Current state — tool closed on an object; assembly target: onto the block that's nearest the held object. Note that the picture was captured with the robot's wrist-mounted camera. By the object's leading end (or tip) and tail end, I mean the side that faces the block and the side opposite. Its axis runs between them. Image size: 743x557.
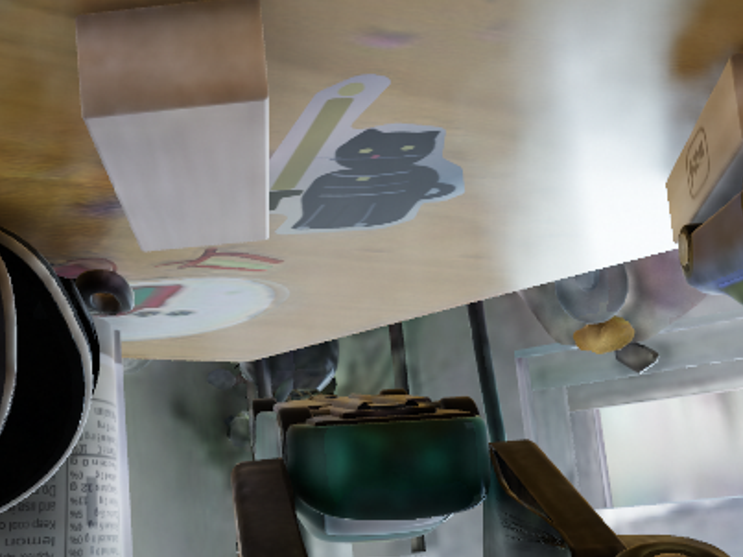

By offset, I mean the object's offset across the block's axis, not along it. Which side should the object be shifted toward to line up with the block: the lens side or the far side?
the far side
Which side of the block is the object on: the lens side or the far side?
the lens side
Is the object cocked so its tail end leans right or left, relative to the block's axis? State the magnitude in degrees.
Left, 0.9°
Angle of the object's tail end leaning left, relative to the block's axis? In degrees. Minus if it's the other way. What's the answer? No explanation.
0.9
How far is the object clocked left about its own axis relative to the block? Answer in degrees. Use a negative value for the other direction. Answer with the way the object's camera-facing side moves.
-5.1
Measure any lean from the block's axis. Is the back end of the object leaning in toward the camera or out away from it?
away
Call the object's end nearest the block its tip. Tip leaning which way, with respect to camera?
Toward the camera.
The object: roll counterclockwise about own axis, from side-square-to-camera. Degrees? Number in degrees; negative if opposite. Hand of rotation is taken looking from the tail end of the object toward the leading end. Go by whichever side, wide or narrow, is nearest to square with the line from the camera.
-9.4
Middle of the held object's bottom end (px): (349, 395)
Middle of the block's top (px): (192, 190)
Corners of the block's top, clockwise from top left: (78, 118), (271, 97), (270, 240), (139, 253)
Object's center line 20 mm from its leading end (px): (358, 526)
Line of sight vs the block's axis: 73.6°
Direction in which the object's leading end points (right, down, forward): [-0.07, -1.00, -0.01]
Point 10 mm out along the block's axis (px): (197, 251)
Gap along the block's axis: 35.2 mm
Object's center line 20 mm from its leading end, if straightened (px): (362, 527)
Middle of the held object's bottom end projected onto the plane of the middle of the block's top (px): (327, 173)
